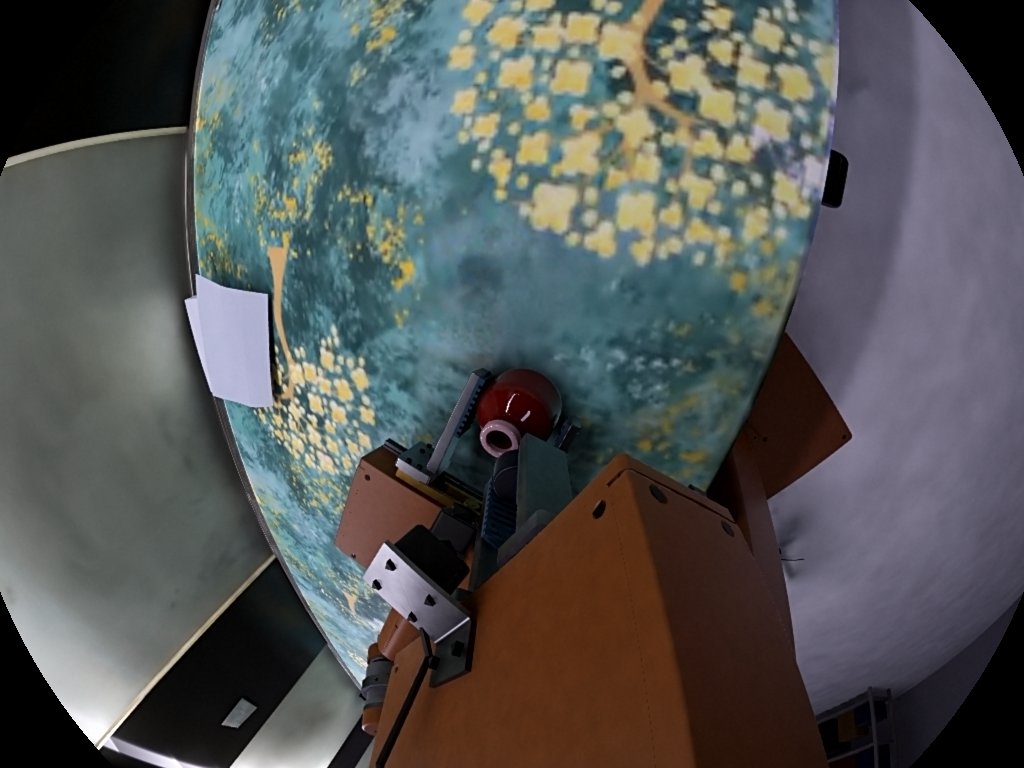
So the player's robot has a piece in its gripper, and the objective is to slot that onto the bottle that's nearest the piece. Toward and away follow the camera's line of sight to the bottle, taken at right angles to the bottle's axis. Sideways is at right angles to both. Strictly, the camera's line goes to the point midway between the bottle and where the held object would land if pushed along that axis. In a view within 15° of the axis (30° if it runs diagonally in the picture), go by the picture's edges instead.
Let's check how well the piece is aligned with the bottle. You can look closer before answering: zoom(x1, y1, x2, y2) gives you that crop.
zoom(430, 380, 600, 550)
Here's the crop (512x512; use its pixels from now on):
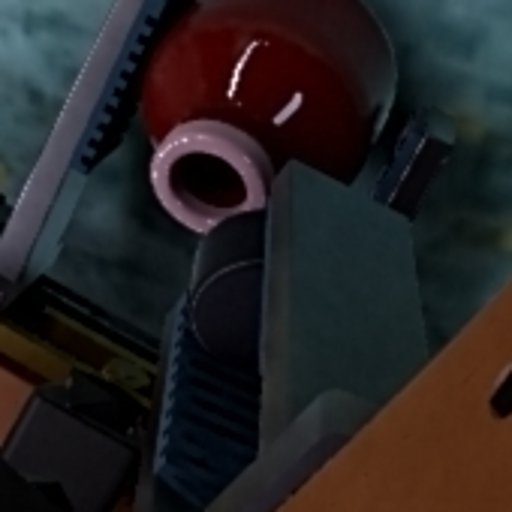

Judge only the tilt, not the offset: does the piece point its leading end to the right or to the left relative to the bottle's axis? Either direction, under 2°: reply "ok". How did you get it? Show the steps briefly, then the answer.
Leading end at [270, 267]
10 mm back along its center line: [266, 305]
If it were straight, that would be at [251, 303]
The difference has a component of 13.9 px to the right
At about 6.06 px/mm, that's 13.9 / 6.06 = 2.3 mm
Its tail end leans asin(2.3 / 10) = 13° that way, so its leading end points to the left
Answer: Left

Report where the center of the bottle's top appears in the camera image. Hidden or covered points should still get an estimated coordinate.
[206, 188]

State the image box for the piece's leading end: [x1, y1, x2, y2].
[195, 207, 345, 323]

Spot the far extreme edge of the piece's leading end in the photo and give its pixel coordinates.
[240, 317]

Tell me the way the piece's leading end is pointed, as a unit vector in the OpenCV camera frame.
[0.08, -0.45, 0.89]

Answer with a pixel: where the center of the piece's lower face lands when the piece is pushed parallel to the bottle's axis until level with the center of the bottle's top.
[283, 242]
